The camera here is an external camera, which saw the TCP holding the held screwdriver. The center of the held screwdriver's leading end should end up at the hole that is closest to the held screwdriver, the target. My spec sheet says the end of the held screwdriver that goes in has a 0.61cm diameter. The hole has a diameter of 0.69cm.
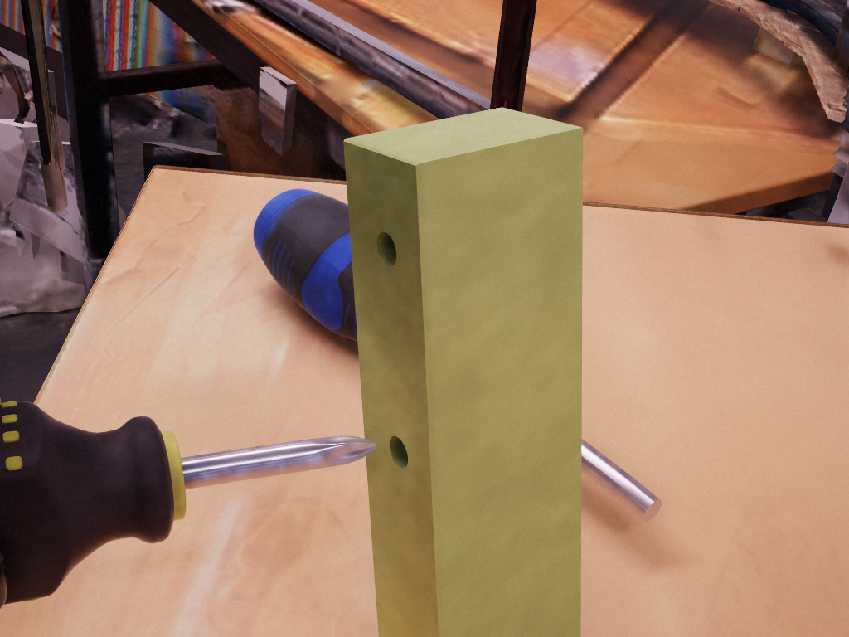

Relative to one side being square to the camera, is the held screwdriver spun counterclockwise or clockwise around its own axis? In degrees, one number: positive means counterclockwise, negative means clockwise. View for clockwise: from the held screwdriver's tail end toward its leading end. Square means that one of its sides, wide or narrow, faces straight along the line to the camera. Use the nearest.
-24
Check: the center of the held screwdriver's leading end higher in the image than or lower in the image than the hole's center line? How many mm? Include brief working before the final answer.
Leading end at (375, 445), hole at (398, 452)
Gap along the axis ≈ 6.1 mm
Pushed straight in, it lands at (401, 436)
Its miss has a component of 14.4 px up in the image
Scale that way ≈ 4.97 px/mm
Offset = 14.4 / 4.97 = 2.9 mm
Answer: Higher, 2.9 mm
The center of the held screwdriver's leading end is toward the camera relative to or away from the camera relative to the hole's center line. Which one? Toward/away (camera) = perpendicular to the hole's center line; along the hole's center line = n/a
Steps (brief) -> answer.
Leading end at (375, 445), hole at (398, 452)
Gap along the axis ≈ 6.1 mm
Pushed straight in, it lands at (401, 436)
Its miss has a component of 7.8 px toward the camera
Scale that way ≈ 2.29 px/mm
Offset = 7.8 / 2.29 = 3.4 mm
Answer: Toward
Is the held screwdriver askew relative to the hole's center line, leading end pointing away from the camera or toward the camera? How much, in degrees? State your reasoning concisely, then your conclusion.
If it were straight, the held screwdriver would be seen about 64° from end-on
It's seen about 75° from end-on
Its tail end leans 75 - 64 = 11° away from the camera, so its leading end points toward the camera
Answer: Toward, 11 degrees
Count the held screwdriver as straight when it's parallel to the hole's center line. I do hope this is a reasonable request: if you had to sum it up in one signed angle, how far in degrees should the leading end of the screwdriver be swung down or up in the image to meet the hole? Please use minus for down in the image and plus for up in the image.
+11°
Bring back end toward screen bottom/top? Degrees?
Toward screen bottom, 11°
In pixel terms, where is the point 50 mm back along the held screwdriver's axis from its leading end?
(117, 482)
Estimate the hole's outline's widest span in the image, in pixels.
34 px
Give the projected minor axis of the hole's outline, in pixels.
15 px
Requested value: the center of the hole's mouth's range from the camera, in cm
24.8 cm
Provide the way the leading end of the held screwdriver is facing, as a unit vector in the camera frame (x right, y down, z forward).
[0.94, -0.11, 0.32]
